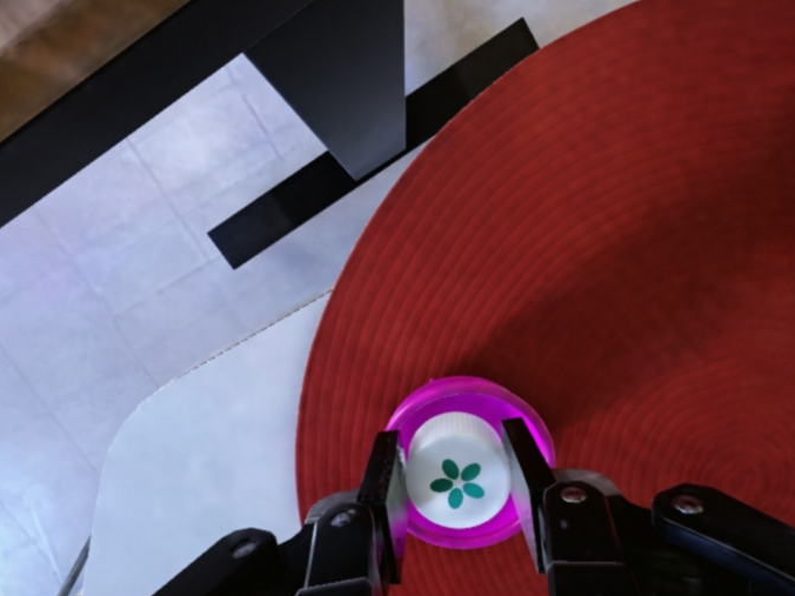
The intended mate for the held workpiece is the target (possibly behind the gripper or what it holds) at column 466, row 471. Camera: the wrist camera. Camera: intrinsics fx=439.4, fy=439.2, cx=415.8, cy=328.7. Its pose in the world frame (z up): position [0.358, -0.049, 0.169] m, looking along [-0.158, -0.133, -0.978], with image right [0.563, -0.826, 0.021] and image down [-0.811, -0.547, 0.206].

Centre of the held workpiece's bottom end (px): [455, 455]
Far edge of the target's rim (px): [482, 541]
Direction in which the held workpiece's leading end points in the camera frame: [0.05, -0.20, 0.98]
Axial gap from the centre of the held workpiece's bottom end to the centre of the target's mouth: 4.8 mm
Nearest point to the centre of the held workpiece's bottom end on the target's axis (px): [468, 479]
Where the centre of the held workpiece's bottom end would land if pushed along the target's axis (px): [454, 448]

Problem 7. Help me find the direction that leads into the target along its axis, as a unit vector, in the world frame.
[0.00, 0.00, -1.00]

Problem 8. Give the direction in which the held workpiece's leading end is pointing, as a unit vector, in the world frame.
[0.03, -0.06, -1.00]

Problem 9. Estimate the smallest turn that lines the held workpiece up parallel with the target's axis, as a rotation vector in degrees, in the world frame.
[3, 2, 0]

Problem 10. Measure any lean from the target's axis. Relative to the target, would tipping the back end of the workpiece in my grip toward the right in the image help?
Yes

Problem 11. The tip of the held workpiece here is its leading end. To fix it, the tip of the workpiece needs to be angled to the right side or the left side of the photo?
It needs to be angled to the left side.

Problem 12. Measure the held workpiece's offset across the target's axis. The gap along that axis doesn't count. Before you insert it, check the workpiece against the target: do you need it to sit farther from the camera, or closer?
Farther

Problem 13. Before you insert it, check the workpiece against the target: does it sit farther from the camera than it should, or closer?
Closer
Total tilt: 4°
